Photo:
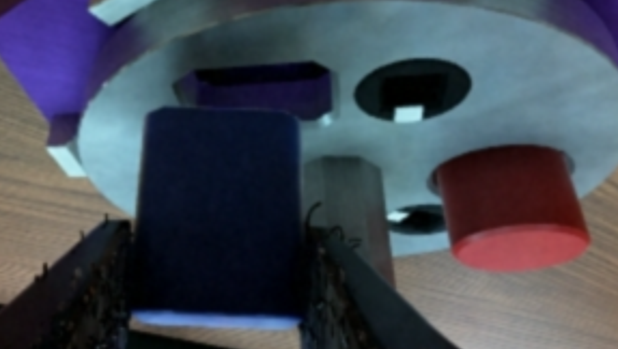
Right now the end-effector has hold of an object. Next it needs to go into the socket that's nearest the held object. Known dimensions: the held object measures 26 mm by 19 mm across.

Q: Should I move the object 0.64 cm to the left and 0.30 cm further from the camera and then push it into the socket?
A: No. That move goes the wrong way. Swing the object's back end 8.6° nearer to the camera, pivoting on its leading end. Turn it 11.3° anticlockwise, as seen from its back end. Shift the object 0.64 cm to the right and 0.30 cm further from the camera. Then guide it straight in.
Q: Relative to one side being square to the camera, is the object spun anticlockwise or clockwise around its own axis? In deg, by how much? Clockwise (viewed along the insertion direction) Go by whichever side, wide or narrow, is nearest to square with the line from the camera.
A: clockwise, 0.3°
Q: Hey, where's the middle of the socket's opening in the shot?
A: (257, 101)
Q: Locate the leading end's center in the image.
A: (222, 127)
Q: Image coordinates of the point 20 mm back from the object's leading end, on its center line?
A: (218, 242)
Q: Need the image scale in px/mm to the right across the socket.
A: 5.4
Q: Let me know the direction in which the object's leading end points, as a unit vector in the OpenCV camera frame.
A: [0.04, -0.90, 0.43]
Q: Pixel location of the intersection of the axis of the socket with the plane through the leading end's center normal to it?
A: (257, 136)
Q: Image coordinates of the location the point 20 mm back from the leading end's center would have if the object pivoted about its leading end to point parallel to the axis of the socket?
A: (217, 237)
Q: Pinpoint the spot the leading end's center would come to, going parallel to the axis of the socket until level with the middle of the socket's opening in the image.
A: (223, 91)
